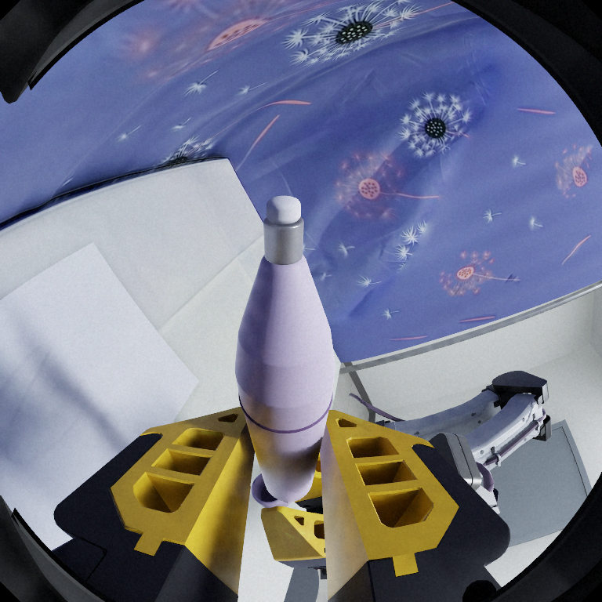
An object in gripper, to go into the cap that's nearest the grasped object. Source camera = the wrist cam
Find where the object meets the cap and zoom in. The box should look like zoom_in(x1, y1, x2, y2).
zoom_in(180, 380, 350, 550)
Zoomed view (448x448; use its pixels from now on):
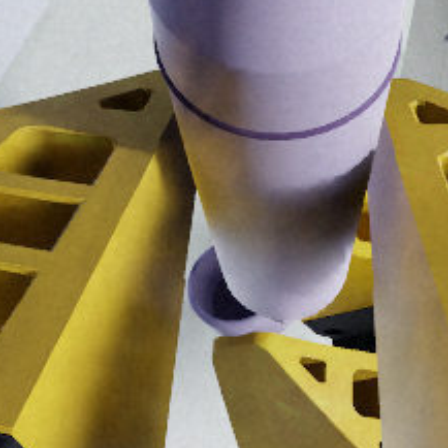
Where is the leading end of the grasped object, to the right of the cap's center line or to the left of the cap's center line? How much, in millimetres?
12 mm right
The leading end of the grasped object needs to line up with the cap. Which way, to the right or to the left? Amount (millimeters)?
12 mm left
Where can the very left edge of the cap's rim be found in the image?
[191, 281]
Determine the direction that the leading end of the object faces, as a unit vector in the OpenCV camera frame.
[-0.03, 0.79, 0.61]
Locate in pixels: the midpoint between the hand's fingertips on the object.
[280, 102]
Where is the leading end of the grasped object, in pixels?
[285, 283]
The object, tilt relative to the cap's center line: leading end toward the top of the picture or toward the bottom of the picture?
up
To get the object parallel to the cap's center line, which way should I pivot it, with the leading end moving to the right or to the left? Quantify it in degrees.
15.5° right
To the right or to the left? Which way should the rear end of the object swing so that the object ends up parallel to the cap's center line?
left
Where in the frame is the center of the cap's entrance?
[234, 280]
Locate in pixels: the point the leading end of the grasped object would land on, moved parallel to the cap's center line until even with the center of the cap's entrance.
[293, 292]
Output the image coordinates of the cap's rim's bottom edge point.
[231, 321]
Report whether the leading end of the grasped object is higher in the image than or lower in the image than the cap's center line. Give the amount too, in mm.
3 mm lower
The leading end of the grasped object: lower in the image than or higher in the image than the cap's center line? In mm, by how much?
3 mm lower
